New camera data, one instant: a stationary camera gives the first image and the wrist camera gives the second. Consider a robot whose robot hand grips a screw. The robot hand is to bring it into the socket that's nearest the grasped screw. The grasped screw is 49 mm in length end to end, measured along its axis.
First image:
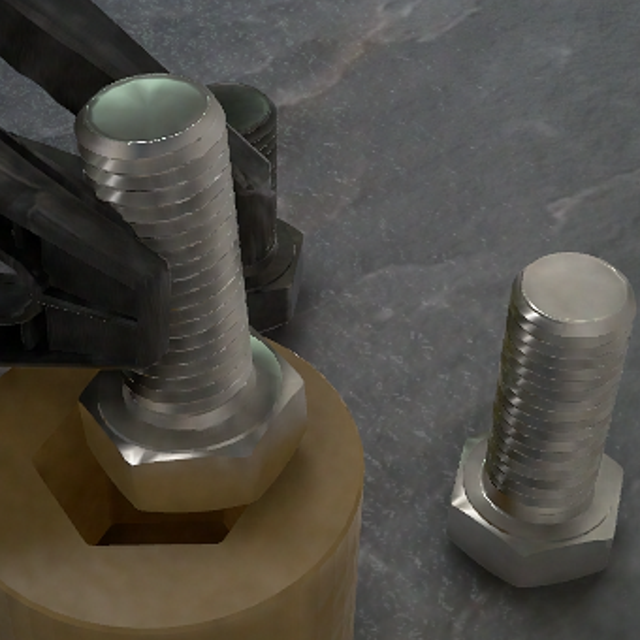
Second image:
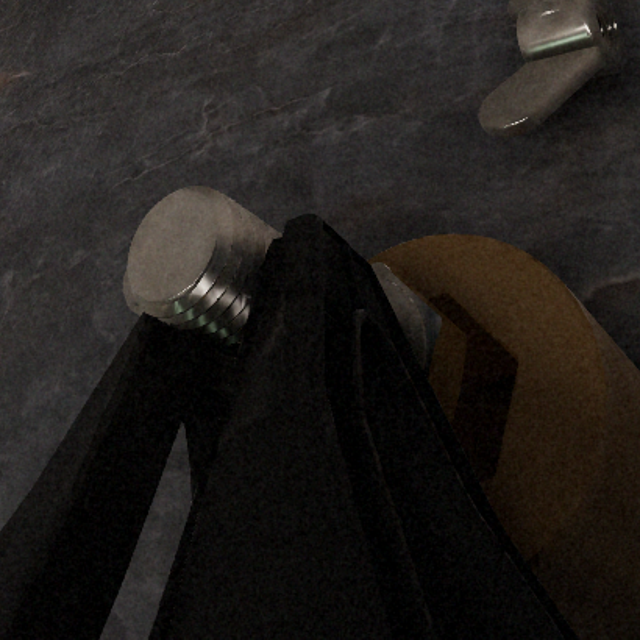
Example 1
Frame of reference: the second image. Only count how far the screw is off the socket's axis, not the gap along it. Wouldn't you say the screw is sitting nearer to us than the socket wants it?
No
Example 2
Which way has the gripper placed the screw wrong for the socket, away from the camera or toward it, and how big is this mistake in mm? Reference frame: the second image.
Away from the camera, 5.4 mm.
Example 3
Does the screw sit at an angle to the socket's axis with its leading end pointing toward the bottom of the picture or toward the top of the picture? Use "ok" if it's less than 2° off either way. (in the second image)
up
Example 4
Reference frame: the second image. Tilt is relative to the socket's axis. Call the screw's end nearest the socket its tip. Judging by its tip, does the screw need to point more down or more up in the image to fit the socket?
down
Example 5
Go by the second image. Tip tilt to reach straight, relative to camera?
4° toward the camera.
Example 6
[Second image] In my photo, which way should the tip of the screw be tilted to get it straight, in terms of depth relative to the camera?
Toward the camera
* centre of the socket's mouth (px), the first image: [156, 458]
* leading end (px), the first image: [198, 443]
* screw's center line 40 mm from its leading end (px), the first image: [158, 179]
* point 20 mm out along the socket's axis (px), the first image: [147, 344]
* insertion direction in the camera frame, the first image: [0.01, 0.71, 0.71]
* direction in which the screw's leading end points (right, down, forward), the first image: [0.09, 0.75, 0.66]
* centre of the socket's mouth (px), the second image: [419, 395]
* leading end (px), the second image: [387, 373]
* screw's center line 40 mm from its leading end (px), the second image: [221, 272]
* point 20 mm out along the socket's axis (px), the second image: [345, 335]
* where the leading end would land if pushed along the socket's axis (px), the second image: [392, 377]
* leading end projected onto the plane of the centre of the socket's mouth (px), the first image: [198, 450]
